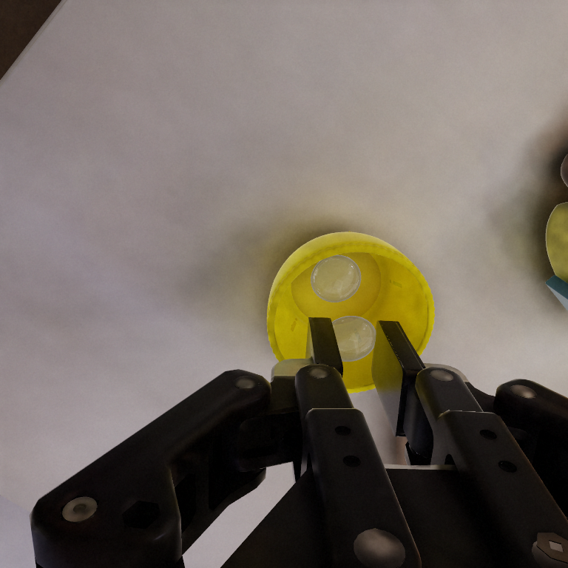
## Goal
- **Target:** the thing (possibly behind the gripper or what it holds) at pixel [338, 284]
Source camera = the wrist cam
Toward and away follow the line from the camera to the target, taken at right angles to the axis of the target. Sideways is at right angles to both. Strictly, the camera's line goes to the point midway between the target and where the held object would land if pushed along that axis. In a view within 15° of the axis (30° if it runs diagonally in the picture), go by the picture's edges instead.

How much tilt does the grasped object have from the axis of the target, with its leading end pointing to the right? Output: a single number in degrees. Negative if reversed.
8
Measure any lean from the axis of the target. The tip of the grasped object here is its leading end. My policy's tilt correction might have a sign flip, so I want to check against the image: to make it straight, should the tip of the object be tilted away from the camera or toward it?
The tip should be tilted away from the camera.
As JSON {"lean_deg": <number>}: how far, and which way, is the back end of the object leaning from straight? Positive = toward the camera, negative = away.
{"lean_deg": -13}
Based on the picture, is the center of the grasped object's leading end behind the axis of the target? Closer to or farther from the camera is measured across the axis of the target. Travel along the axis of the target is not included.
Yes
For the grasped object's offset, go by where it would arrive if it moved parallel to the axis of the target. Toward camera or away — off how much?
8 mm away from the camera.
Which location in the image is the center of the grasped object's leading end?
[348, 333]
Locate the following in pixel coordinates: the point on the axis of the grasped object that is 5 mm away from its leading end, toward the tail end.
[349, 344]
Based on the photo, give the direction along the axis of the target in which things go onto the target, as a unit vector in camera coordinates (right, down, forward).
[-0.07, -0.41, 0.91]
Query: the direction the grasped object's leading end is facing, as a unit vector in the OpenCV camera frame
[-0.01, -0.64, 0.77]
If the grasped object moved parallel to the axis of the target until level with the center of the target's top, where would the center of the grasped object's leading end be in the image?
[337, 303]
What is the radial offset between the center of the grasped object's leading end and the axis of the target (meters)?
0.009 m
